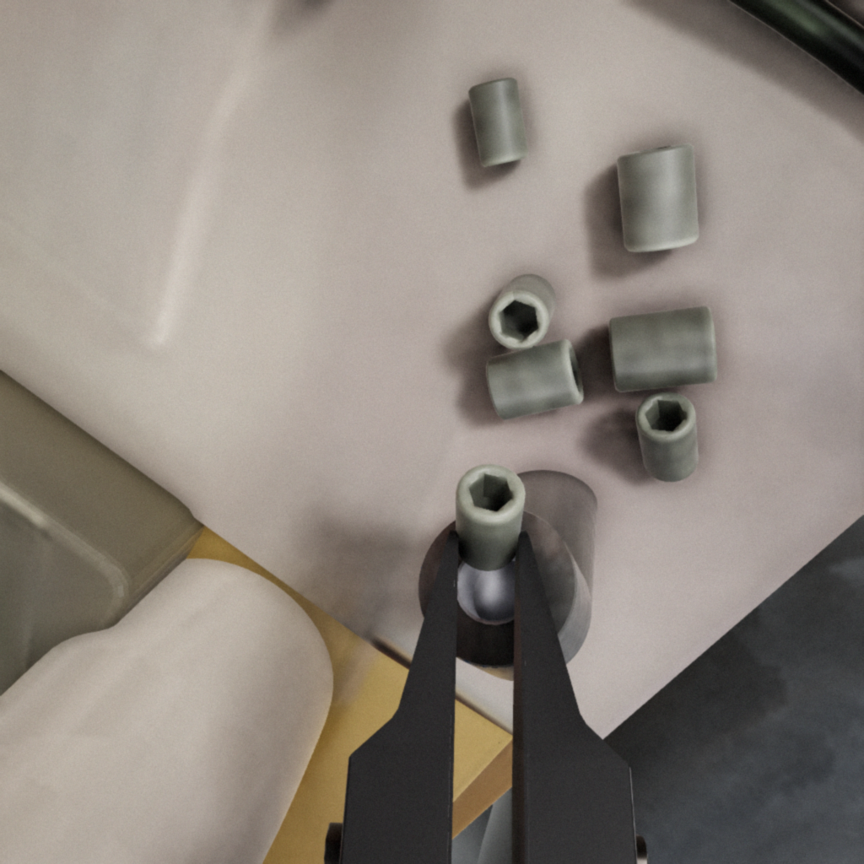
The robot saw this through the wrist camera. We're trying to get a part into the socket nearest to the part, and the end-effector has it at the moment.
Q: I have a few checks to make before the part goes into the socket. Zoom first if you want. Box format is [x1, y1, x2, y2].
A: [380, 470, 590, 680]
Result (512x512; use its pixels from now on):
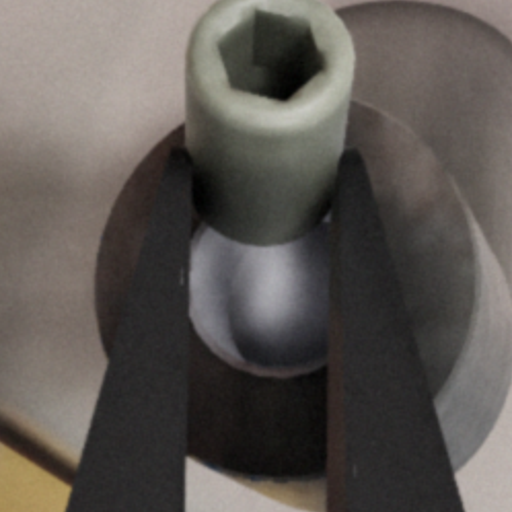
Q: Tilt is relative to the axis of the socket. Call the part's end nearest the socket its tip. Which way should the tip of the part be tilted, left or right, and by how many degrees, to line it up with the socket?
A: Right, 15 degrees
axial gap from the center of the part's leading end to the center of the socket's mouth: 6.6 mm
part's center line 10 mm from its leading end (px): [266, 106]
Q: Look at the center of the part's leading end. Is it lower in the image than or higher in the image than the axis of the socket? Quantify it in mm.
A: higher, 4.7 mm
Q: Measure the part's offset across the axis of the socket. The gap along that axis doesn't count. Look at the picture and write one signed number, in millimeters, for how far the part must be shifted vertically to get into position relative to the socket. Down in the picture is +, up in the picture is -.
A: +4.7 mm
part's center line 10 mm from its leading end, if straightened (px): [223, 138]
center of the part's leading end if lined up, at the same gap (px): [256, 253]
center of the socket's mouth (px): [279, 275]
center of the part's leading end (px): [261, 181]
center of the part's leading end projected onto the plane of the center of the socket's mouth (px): [283, 206]
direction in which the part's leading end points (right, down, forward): [0.03, 0.57, 0.82]
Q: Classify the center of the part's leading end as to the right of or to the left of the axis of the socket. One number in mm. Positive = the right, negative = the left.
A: 0.4
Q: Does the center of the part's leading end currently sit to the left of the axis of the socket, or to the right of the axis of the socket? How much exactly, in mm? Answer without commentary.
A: right, 0.4 mm
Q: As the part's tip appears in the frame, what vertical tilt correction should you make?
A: Tip tilted up
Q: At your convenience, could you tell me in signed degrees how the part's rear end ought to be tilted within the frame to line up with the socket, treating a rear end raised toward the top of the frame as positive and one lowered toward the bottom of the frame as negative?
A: -11°
